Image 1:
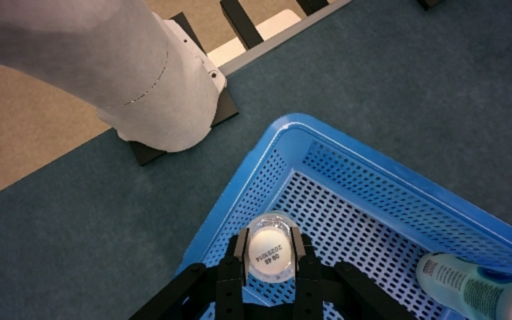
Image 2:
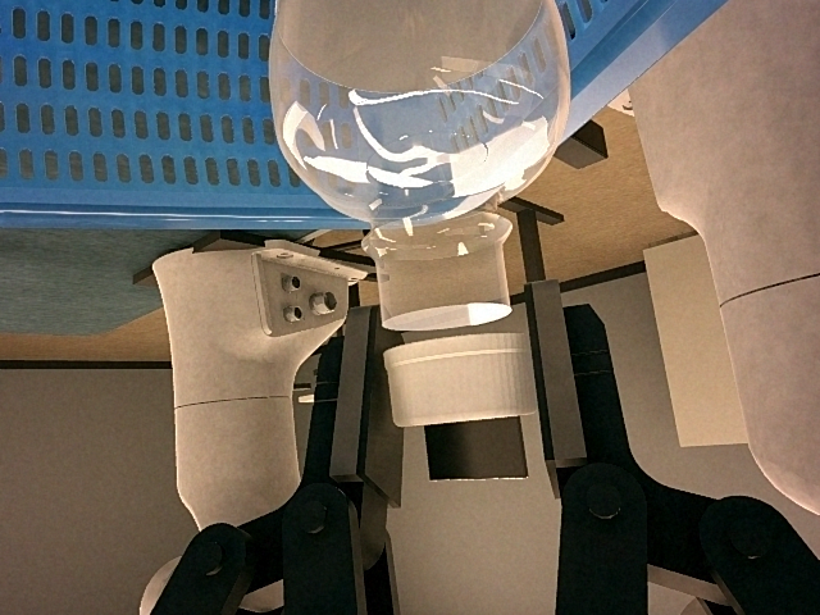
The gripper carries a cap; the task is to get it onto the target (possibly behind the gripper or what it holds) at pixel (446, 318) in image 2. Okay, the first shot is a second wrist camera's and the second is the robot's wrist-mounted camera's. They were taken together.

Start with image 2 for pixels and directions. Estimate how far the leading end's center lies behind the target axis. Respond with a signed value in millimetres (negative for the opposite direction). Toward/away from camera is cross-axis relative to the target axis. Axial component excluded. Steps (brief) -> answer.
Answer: Image 2: leading end at (457, 346), target at (446, 318)
Image 1: leading end at (270, 247), target at (271, 257)
Let g be the gap along the axis, d the offset away from image 2's camera, and s the offset to the right in image 2
s ≈ 1.6 mm
In image 2 it looks 5.8 mm out along the axis: 0.99 g + 0.17 d = 5.8
In image 1 it looks -6.6 mm out along the axis: 0.21 g - 0.98 d - 0.01 s = -6.6
Solving: g = 4.5 mm, d = 7.7 mm
=> +7.7

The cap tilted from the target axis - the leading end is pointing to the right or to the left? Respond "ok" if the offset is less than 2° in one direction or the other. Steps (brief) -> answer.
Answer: Leading end at (457, 346)
10 mm back along its center line: (463, 395)
If it were straight, that would be at (463, 395)
The difference has a component of 0.5 px to the left
At about 5.0 px/mm, that's 0.5 / 5.0 = 0.1 mm
Its back end leans asin(0.1 / 10) = 1° that way, so its leading end points to the right
=> ok
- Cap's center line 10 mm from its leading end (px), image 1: (269, 250)
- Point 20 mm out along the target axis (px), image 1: (270, 264)
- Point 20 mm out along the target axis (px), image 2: (458, 423)
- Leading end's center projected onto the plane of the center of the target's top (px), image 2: (455, 323)
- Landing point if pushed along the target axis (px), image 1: (270, 246)

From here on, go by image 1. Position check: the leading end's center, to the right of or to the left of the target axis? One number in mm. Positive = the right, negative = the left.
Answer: -0.5
